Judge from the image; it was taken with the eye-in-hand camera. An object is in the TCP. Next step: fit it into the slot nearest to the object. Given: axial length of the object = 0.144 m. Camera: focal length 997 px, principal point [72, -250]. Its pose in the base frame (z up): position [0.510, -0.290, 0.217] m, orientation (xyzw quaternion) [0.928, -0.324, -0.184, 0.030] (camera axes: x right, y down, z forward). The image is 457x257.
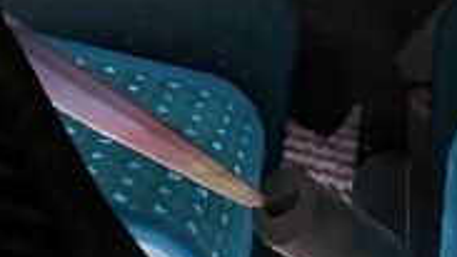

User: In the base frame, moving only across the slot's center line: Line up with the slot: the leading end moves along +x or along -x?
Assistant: +x
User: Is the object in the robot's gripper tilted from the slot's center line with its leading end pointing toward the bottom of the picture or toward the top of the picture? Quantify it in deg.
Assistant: Up, 1°
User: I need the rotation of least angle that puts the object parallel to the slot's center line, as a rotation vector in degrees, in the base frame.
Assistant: [0, 0, -1]
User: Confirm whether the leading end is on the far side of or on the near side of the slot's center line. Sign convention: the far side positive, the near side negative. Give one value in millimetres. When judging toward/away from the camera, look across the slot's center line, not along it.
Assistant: 3.5
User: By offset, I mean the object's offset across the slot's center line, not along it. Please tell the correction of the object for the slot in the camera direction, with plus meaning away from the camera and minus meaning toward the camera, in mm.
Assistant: -3.5 mm
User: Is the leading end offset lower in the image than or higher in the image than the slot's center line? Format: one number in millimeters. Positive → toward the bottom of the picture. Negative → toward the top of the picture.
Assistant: 2.1
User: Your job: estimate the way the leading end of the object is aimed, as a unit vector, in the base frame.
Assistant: [0.01, -0.86, -0.51]
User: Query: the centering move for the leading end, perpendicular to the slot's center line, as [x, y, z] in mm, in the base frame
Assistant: [3.9, -0.7, 1.1]
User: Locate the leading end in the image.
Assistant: [259, 204]
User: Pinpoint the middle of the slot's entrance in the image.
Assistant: [283, 205]
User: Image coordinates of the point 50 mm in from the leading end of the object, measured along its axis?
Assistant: [70, 85]
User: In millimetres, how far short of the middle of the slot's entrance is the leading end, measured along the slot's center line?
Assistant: 1.6 mm
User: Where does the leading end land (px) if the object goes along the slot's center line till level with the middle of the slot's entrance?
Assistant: [265, 207]
